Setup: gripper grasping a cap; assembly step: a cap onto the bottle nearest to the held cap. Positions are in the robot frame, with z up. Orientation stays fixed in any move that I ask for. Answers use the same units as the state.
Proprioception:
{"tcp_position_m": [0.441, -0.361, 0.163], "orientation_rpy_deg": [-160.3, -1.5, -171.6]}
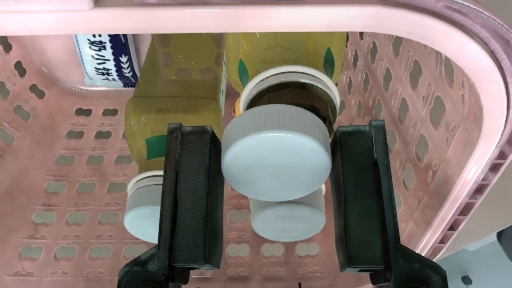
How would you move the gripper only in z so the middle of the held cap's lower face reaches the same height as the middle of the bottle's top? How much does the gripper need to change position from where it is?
[0.000, 0.000, -0.011]

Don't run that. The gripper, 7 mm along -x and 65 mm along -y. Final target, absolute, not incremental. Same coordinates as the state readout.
[0.434, -0.426, 0.163]
